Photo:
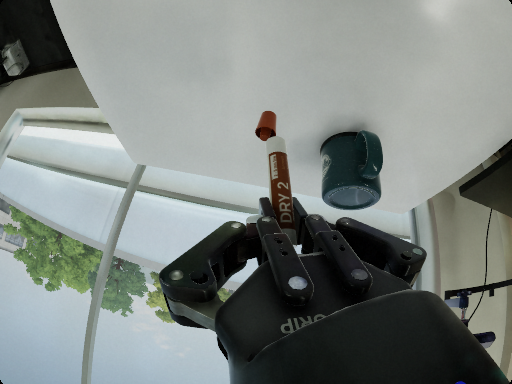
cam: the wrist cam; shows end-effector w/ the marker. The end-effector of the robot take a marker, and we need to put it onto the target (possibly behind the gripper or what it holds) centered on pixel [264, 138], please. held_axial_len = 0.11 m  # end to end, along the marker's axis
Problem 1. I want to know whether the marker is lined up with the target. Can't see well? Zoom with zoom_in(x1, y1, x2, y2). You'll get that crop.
zoom_in(230, 100, 330, 200)
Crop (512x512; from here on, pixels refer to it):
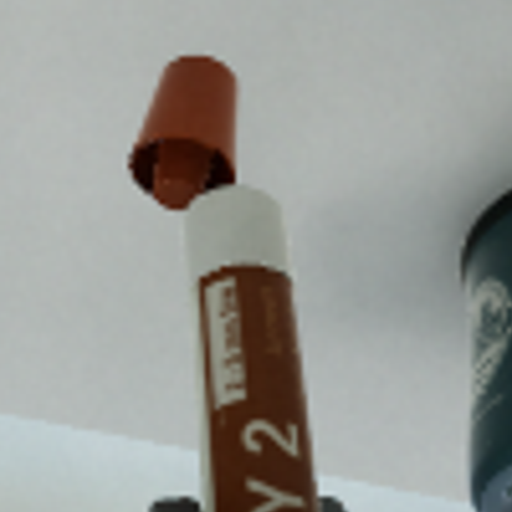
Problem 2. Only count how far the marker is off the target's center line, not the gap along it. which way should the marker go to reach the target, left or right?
left
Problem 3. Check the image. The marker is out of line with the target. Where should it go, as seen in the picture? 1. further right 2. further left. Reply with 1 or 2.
2
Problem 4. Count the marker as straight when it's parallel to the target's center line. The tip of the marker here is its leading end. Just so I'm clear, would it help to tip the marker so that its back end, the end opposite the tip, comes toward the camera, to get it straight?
No
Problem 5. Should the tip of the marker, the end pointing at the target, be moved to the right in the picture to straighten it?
Yes
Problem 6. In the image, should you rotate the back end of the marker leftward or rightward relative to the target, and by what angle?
Leftward, 11°
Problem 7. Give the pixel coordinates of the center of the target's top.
(176,196)
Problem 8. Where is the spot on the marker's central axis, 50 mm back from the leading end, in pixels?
(260,480)
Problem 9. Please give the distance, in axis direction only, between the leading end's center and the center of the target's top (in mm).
2 mm
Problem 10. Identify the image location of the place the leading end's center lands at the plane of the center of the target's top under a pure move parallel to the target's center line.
(234,208)
